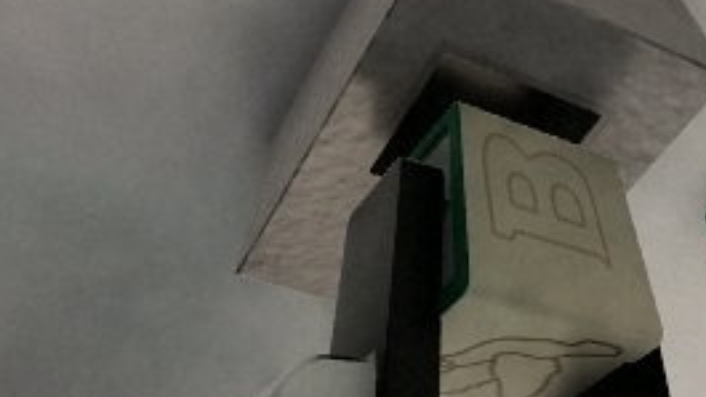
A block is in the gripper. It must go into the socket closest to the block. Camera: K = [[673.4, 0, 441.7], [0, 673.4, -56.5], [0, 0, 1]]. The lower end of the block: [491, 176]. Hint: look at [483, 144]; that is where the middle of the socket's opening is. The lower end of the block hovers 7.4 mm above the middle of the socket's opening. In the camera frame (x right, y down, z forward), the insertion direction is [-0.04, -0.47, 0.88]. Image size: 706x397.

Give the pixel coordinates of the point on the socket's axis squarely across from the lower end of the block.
[487, 176]
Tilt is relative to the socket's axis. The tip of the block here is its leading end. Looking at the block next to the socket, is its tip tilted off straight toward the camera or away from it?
Its tip is tilted off toward the camera.
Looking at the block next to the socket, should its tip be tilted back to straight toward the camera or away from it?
Its tip should be tilted back away from the camera.
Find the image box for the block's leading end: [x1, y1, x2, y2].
[372, 95, 615, 241]
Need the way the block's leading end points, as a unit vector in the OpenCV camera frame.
[-0.03, -0.58, 0.81]
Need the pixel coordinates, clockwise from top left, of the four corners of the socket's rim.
[446, 51], [602, 115], [514, 223], [368, 172]
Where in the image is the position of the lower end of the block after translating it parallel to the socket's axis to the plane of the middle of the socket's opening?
[487, 144]
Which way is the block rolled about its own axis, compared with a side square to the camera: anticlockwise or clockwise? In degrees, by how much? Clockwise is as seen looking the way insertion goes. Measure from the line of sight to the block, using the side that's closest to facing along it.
35.2° clockwise
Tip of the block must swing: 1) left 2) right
1
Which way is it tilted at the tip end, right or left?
right
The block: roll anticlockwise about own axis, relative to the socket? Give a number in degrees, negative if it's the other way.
-1.2
